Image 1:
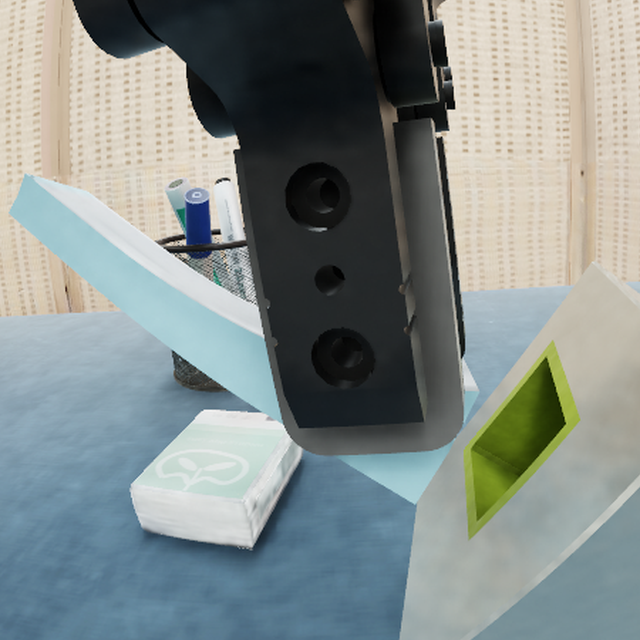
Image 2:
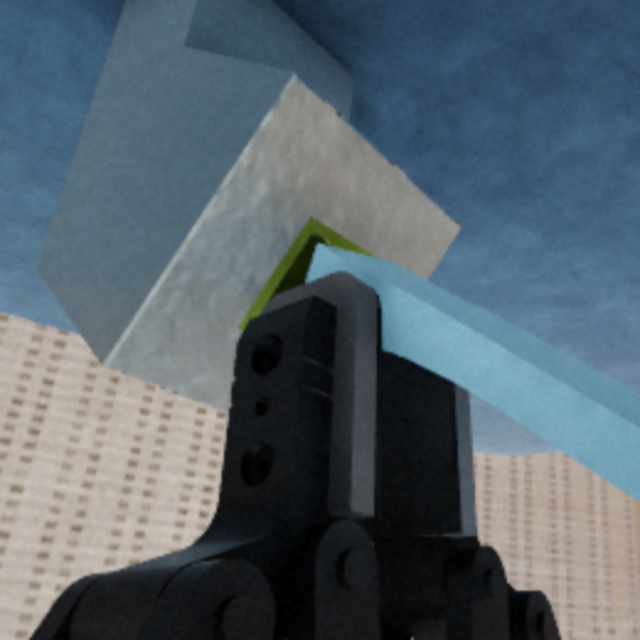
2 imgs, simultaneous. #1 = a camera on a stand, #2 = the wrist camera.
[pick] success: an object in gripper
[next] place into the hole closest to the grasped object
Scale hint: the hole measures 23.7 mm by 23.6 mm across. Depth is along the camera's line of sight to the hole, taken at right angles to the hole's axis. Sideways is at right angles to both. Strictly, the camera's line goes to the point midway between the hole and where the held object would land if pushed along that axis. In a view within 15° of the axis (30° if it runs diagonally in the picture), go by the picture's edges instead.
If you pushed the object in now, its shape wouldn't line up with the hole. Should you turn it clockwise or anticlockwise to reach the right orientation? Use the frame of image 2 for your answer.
Turn it clockwise.

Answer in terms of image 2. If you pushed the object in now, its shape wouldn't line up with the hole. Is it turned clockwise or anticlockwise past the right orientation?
It's turned anticlockwise past it.

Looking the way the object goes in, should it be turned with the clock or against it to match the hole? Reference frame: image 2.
With it

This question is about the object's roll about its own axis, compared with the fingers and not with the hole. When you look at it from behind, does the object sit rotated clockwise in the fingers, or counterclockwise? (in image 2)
counterclockwise

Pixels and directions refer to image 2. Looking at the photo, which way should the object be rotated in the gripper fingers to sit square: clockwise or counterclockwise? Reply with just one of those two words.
clockwise

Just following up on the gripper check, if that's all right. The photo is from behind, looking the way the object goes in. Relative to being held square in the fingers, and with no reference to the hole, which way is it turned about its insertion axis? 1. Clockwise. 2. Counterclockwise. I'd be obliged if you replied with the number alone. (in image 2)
2

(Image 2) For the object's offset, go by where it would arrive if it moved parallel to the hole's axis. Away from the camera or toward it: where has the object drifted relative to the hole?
Toward it

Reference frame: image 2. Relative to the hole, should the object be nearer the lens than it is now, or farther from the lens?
Farther

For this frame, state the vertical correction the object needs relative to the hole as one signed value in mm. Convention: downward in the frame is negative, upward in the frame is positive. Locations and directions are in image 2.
-2 mm
